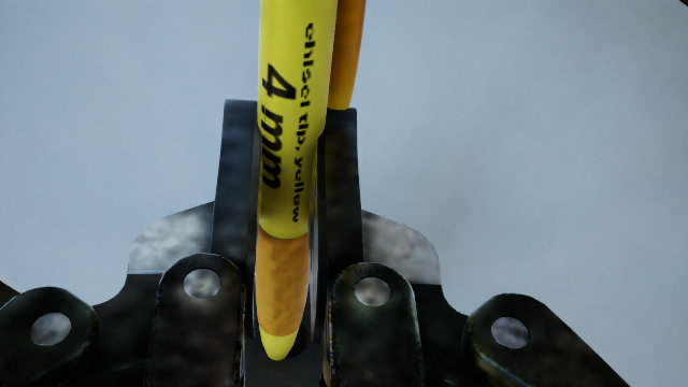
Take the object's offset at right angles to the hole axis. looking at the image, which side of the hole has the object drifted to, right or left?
left
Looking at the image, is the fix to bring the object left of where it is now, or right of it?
The fix is to bring it right.
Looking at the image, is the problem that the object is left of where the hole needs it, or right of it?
It's left of it.
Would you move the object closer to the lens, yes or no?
No
